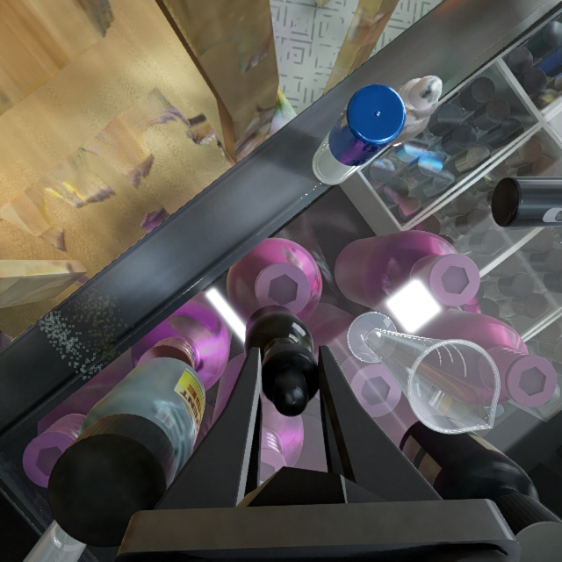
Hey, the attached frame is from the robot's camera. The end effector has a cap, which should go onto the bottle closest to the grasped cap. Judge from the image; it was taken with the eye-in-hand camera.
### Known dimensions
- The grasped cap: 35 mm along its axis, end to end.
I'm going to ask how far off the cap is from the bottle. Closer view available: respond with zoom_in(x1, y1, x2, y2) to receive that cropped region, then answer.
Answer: zoom_in(220, 290, 350, 420)
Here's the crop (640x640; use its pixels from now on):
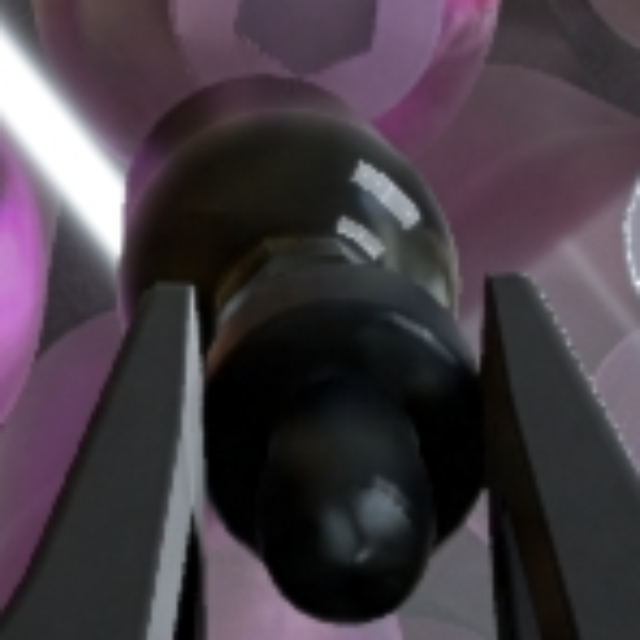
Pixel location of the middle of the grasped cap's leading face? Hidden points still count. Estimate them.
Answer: (341, 395)
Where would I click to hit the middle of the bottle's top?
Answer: (310, 342)
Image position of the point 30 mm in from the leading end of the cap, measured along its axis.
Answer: (346, 536)
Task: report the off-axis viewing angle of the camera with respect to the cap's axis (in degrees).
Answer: 17°
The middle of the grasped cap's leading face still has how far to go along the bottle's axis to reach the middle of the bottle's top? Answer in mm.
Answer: Hard to tell when looking along the axis: about 23 to 44 mm. A look from the side would help.
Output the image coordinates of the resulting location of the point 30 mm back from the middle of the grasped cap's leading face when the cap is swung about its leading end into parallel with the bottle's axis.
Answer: (385, 507)
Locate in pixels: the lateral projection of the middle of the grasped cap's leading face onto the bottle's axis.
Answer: (340, 422)
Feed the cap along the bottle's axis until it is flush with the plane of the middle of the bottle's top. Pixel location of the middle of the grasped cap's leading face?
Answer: (310, 318)
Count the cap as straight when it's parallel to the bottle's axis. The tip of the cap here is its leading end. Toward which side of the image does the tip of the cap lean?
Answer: Right
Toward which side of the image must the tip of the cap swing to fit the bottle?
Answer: Left
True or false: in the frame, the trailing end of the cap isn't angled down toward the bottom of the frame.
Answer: False
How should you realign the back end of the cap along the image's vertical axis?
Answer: Tilt it up
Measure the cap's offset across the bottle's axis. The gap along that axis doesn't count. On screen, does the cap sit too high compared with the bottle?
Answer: Yes
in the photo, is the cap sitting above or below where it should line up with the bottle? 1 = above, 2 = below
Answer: 1
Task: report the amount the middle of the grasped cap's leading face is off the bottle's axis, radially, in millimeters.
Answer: 2.2 mm
